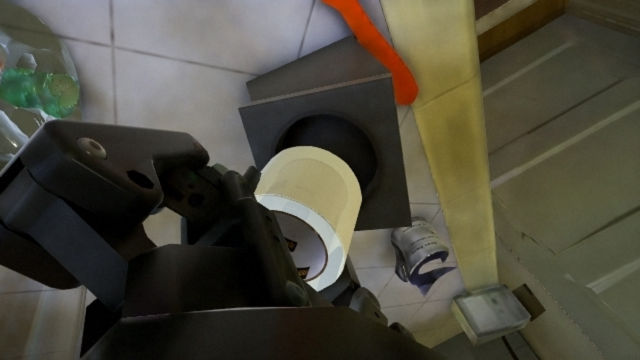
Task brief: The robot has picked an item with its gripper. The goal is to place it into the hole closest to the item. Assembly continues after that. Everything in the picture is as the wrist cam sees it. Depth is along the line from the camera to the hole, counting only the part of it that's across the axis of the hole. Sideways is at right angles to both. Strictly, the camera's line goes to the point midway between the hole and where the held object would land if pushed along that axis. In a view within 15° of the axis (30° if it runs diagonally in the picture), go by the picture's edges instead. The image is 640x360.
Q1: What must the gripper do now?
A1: Swing the item's tail end 8° towards the camera, pivoting on its leading end. Shift the item 15 mm towards the camera. Then slide it straight in.
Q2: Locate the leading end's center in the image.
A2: [311, 191]
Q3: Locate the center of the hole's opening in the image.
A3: [324, 165]
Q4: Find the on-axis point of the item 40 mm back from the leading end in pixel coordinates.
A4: [287, 237]
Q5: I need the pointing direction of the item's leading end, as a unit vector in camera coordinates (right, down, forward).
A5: [0.25, -0.51, 0.82]
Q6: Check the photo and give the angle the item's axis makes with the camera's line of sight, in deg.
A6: 37°
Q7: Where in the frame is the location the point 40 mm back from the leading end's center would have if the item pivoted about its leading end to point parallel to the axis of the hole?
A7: [291, 229]
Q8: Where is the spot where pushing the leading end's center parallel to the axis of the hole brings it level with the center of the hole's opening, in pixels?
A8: [313, 186]
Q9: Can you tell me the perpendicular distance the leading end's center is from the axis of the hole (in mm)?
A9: 15 mm
